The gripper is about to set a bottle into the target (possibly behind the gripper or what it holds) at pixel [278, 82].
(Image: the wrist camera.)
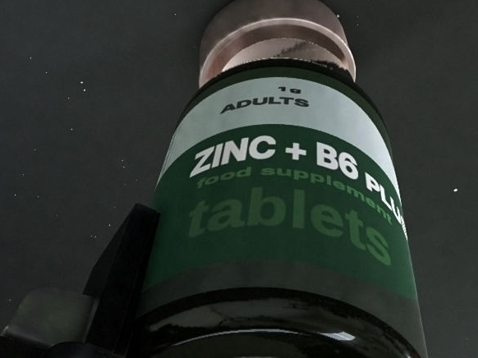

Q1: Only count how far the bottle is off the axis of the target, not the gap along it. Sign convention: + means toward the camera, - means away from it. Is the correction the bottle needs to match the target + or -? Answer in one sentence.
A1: The correction is +.
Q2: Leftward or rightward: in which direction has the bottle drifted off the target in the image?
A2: Rightward
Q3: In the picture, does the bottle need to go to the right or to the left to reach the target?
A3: It needs to go to the left.
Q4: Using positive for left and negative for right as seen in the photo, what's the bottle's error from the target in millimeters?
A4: -1.4 mm
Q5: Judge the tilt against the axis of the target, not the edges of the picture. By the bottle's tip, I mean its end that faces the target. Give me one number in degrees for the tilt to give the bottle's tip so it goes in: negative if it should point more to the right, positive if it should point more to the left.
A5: +7°
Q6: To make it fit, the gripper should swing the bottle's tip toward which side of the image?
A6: Left
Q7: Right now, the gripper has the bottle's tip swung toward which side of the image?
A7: Right
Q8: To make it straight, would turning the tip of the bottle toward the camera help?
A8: Yes
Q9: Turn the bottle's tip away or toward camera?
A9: toward
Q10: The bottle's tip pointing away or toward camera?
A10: away
